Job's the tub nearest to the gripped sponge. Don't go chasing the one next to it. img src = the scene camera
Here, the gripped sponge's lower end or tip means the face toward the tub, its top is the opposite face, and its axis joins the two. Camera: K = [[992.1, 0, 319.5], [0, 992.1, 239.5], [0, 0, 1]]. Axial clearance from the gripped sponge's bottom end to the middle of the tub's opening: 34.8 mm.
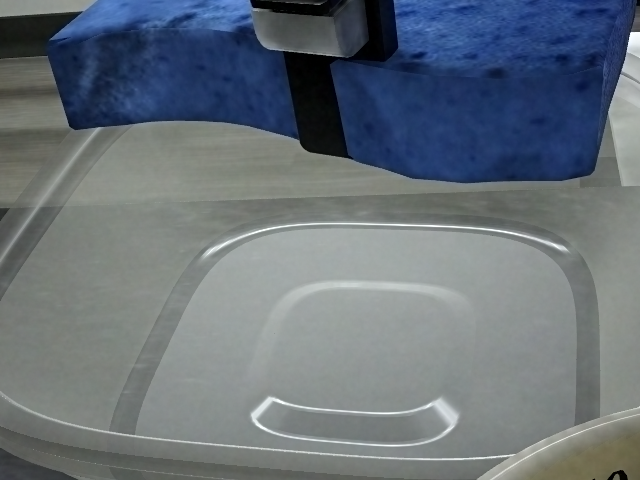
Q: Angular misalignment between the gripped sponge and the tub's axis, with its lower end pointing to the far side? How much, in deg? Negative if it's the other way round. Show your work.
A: Lower end at [360, 75]
10 mm back along its center line: [356, 36]
If it were straight, that would be at [356, 36]
The difference has a component of 0.2 px to the far side
At about 1.93 px/mm, that's 0.2 / 1.93 = 0.1 mm
Its top leans asin(0.1 / 10) = 1° that way, so its lower end points to the near side
Answer: -1
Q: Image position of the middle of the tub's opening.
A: [342, 200]
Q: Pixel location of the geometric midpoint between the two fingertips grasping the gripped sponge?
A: [419, 87]
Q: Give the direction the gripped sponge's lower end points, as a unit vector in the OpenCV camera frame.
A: [0.13, 0.80, 0.59]
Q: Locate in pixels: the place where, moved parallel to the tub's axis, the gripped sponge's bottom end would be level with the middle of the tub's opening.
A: [373, 198]
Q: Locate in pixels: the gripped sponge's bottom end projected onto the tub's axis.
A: [326, 78]
